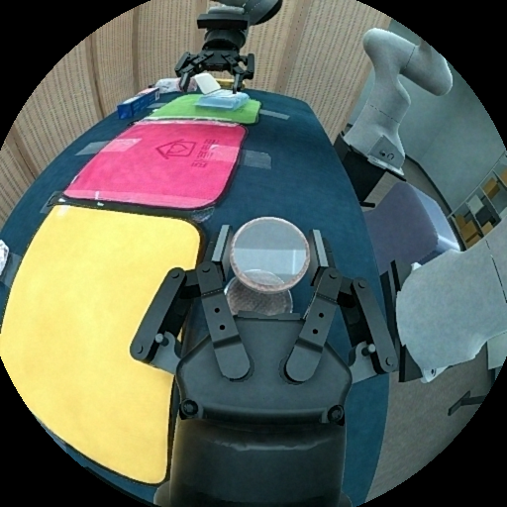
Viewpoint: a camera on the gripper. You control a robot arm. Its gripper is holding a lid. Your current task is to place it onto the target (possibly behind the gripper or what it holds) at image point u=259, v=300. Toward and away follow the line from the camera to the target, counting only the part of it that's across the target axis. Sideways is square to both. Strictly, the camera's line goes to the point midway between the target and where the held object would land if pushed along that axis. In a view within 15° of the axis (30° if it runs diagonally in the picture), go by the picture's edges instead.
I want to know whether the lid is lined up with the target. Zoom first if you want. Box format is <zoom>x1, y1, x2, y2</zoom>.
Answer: <zoom>160, 130, 370, 340</zoom>
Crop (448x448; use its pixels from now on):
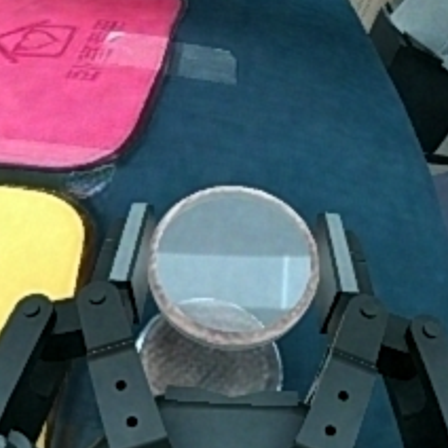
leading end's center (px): (232, 268)
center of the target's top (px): (211, 365)
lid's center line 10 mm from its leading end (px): (234, 256)
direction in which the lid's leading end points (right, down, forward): [0.02, 0.41, 0.91]
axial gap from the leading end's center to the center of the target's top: 18.2 mm
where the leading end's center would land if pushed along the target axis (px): (221, 291)
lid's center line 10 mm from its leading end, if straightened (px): (239, 254)
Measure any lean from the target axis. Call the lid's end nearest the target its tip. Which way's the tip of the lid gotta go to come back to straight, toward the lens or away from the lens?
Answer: Toward
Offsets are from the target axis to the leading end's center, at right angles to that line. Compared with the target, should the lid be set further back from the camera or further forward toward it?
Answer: Further forward
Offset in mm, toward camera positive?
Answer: -29.2 mm
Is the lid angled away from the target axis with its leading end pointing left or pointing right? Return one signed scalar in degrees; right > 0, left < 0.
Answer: 6
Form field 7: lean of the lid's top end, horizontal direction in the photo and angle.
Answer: Left, 6°
